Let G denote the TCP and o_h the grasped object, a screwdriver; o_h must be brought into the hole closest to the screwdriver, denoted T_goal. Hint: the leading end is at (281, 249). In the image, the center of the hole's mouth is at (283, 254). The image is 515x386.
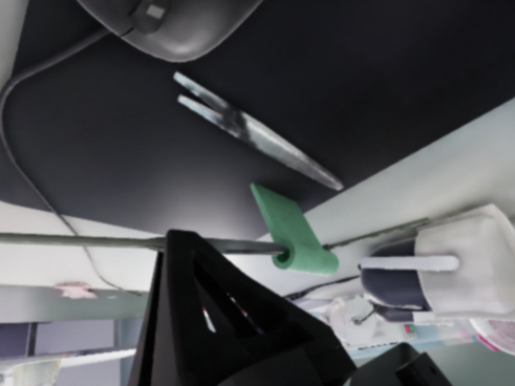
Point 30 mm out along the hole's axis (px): (251, 247)

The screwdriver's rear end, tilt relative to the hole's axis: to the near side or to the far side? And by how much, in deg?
Near side, 2°

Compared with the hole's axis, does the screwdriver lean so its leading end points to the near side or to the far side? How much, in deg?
Far side, 2°

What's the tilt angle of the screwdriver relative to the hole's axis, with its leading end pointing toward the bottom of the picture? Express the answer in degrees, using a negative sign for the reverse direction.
-7
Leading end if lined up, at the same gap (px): (281, 253)

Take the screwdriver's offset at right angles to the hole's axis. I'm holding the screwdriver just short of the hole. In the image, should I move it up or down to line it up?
down

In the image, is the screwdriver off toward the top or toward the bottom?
Top
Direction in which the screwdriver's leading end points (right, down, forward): [0.69, 0.02, 0.73]
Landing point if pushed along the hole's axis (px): (283, 249)
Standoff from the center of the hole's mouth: 1.9 mm
